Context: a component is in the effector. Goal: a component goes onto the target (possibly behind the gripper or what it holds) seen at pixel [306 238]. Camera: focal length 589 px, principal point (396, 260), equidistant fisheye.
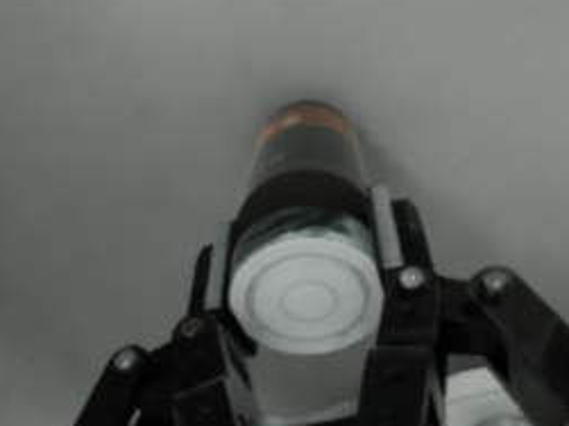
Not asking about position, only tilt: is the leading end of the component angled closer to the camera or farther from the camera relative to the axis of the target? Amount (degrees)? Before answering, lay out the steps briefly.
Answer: If it were straight, the component would be seen about 29° from end-on
It's seen about 42° from end-on
Its rear end leans 42 - 29 = 13° farther from the camera, so its leading end points closer to the camera
Final answer: Closer, 13°
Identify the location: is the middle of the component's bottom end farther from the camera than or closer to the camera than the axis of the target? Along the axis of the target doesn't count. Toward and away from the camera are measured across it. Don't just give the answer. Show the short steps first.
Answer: Leading end at (307, 268), target at (306, 238)
Gap along the axis ≈ 8.1 mm
Pushed straight on, it lands at (307, 254)
Its miss has a component of 15.5 px farther from the camera
Scale that way ≈ 3.23 px/mm
Offset = 15.5 / 3.23 = 4.8 mm
Final answer: Farther
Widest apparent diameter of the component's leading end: 151 px
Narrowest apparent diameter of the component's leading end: 113 px
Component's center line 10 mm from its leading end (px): (308, 294)
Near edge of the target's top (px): (307, 168)
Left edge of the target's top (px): (233, 238)
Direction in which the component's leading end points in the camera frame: [-0.15, -0.66, 0.74]
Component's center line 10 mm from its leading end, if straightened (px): (307, 287)
